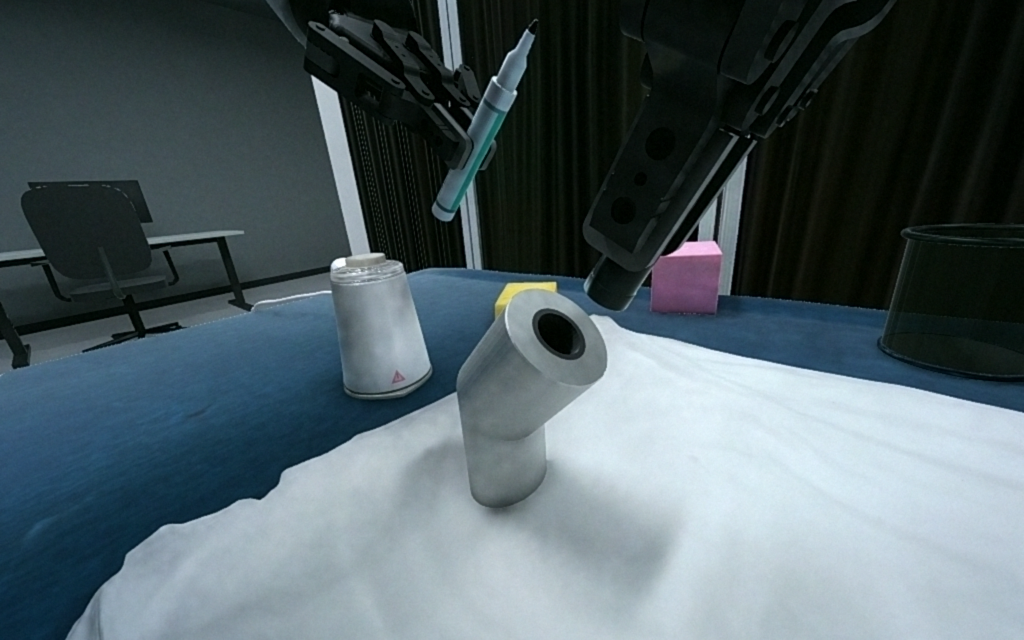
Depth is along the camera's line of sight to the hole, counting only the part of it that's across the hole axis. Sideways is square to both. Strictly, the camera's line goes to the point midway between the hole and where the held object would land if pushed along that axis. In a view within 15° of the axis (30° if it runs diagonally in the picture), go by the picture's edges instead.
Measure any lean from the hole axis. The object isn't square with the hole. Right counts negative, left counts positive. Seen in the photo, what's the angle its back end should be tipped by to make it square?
-11°
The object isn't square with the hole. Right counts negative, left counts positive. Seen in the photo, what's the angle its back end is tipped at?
11°
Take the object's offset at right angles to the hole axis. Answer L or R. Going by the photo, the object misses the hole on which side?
R
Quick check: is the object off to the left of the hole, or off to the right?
It's off to the right.
